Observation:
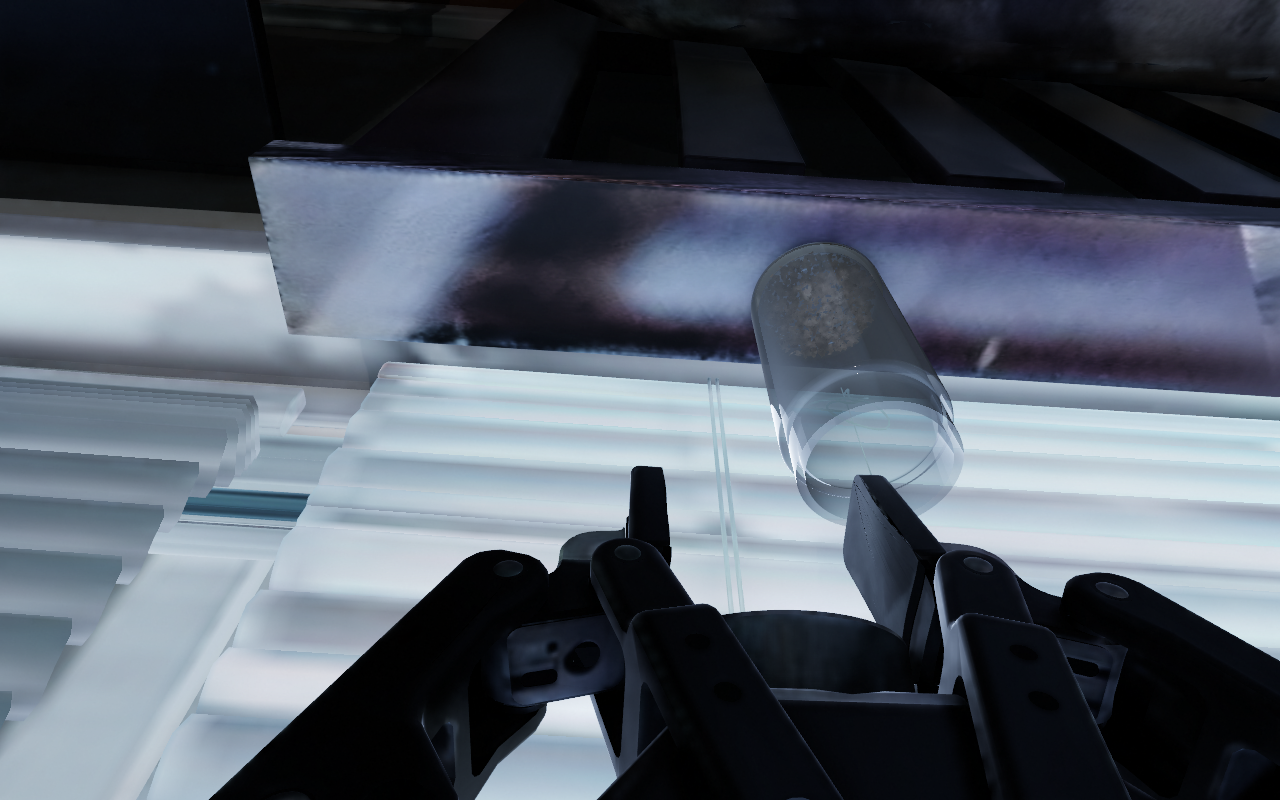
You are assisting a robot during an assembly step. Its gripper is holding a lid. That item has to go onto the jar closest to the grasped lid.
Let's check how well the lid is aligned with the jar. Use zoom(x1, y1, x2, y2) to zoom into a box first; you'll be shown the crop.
zoom(400, 100, 1100, 800)
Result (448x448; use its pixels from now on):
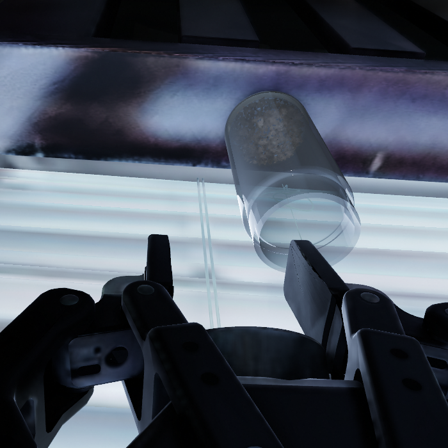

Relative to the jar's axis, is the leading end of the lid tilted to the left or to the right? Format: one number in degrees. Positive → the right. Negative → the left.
7

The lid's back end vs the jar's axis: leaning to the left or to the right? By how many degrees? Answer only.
Left, 7 degrees

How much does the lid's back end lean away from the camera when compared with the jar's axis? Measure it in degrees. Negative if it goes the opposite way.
19

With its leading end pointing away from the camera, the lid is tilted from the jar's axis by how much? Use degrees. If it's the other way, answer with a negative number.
-19

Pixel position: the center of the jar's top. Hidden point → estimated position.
x=306, y=236

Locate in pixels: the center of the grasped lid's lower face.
x=241, y=354

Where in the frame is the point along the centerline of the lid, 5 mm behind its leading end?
x=243, y=372

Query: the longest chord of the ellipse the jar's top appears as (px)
109 px

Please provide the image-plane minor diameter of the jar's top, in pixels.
79 px

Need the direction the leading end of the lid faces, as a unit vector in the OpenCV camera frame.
[0.04, -0.81, 0.59]

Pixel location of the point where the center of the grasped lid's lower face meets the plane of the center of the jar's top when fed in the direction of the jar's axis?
x=224, y=239

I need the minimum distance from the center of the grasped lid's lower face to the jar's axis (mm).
29.9 mm
